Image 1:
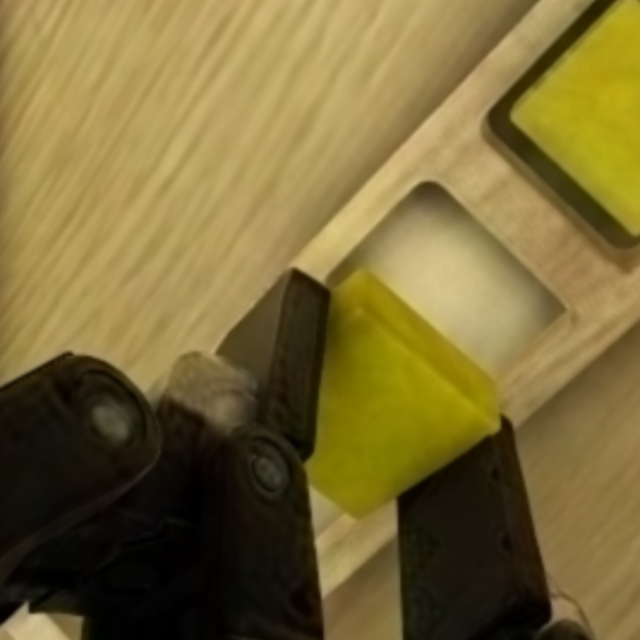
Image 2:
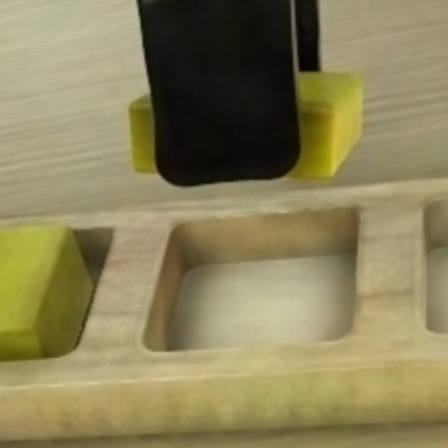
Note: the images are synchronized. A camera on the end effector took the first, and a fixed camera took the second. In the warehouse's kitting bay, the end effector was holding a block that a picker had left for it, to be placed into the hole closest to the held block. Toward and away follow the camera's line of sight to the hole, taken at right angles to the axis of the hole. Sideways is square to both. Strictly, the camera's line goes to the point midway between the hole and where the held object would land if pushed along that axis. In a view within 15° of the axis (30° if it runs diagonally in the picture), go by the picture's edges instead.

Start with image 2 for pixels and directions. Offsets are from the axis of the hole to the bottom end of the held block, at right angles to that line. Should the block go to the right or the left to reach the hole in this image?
The left
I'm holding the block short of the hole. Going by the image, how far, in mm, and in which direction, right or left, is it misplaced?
4.1 mm, right
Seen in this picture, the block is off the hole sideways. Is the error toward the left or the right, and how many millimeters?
Toward the right, 4.1 mm
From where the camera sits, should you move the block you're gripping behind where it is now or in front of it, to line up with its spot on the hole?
Behind
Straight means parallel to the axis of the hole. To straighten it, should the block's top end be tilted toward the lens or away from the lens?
Toward the lens, 18 degrees.
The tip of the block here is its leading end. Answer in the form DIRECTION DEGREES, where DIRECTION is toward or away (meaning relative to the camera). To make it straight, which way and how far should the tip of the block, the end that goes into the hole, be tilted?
away 18
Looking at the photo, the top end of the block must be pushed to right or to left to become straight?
left
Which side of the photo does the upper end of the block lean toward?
The right.
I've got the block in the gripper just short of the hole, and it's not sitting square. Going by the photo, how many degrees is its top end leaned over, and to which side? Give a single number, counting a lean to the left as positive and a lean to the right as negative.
-10°
